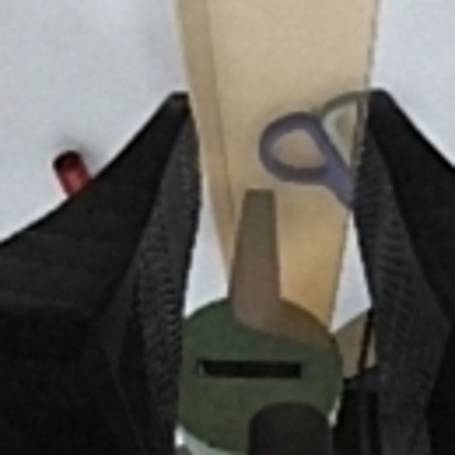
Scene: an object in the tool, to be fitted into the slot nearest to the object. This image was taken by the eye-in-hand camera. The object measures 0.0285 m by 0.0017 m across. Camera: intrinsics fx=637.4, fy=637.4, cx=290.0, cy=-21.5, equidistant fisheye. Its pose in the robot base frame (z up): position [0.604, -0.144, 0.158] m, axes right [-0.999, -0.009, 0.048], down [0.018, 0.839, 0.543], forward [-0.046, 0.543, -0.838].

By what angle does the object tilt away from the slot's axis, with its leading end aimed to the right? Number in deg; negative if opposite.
1
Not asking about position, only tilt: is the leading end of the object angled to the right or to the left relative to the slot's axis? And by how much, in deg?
Right, 1 degree
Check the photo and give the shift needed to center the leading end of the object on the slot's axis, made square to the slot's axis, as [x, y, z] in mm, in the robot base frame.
[10.1, 0.0, 3.6]
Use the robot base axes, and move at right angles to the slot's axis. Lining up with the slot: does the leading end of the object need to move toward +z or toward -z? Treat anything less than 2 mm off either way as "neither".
+z
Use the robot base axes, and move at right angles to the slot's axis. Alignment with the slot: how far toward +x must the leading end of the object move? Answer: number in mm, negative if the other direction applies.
10
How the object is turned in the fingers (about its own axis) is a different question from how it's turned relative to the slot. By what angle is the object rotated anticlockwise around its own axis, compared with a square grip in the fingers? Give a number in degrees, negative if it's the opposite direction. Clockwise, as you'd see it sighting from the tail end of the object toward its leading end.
-19
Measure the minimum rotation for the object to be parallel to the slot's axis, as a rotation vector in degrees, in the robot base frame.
[7, 0, -1]
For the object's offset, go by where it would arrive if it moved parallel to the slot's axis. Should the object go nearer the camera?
Yes
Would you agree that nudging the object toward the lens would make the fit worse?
No
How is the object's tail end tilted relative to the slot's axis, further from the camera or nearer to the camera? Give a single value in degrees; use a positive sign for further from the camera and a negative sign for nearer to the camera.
-7
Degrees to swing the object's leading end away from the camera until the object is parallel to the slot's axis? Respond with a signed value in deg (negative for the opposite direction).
-7
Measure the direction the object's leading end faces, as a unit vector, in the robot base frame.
[-0.01, 0.99, -0.13]
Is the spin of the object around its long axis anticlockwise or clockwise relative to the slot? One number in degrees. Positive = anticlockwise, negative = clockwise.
-18
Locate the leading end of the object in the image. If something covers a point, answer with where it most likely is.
(281, 333)
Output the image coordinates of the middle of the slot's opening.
(250, 369)
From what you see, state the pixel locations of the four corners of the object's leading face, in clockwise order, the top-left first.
(237, 317), (328, 344), (326, 349), (235, 321)
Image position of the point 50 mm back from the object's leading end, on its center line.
(278, 269)
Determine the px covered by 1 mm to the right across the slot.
3.1
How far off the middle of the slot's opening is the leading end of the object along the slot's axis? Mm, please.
Hard to tell from this far: probably 15 to 38 mm. A closer look would help.
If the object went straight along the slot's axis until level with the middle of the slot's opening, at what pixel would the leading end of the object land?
(281, 359)
